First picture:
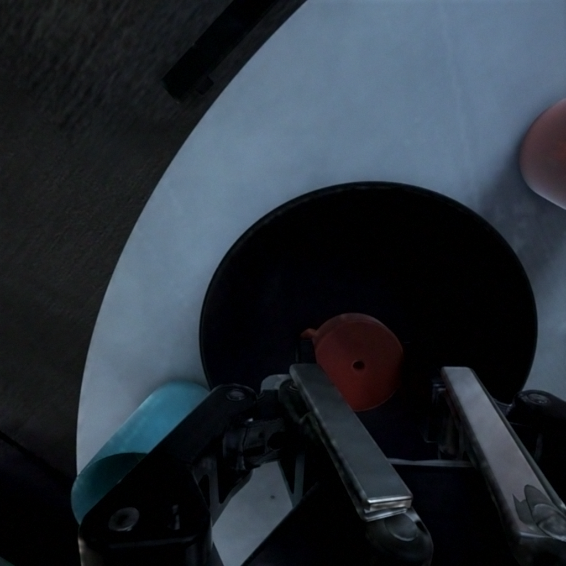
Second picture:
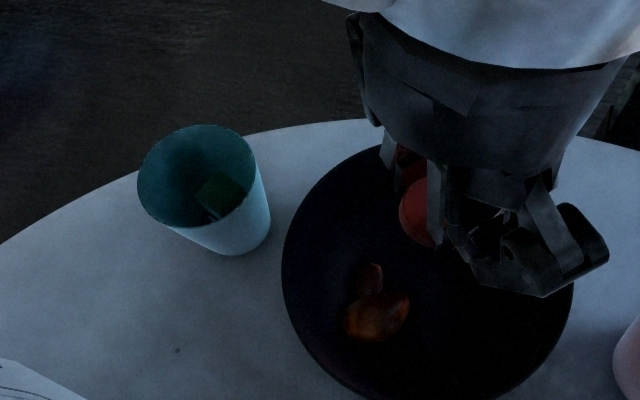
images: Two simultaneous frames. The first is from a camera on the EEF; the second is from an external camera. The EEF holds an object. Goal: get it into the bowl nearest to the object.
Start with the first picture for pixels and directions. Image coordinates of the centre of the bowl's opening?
(361, 351)

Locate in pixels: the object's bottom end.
(351, 356)

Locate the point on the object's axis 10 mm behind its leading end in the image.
(356, 364)

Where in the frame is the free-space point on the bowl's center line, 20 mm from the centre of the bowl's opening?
(366, 372)

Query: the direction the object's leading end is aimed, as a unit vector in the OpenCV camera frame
[-0.03, -0.14, 0.99]

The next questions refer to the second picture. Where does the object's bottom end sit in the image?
(432, 215)

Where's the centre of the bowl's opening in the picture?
(419, 259)

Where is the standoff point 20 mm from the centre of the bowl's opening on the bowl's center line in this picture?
(420, 248)

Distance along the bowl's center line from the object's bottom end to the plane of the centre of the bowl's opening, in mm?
31 mm

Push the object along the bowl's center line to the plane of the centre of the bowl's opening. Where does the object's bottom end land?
(431, 235)

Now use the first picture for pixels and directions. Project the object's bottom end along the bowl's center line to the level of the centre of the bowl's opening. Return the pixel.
(344, 325)

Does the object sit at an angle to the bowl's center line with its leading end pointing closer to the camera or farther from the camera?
farther

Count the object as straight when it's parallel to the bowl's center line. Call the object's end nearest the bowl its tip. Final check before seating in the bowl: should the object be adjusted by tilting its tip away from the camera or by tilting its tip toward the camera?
It should be adjusted by tilting its tip 9° toward the camera.

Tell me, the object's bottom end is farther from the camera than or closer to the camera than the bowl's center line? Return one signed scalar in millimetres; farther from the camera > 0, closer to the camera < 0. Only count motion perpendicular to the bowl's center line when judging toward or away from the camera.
-16

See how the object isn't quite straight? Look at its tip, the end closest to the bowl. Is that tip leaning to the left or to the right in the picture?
Left

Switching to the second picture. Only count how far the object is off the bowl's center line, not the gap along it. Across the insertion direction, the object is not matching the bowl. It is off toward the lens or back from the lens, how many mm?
Back from the lens, 16 mm.

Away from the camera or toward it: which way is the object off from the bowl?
away
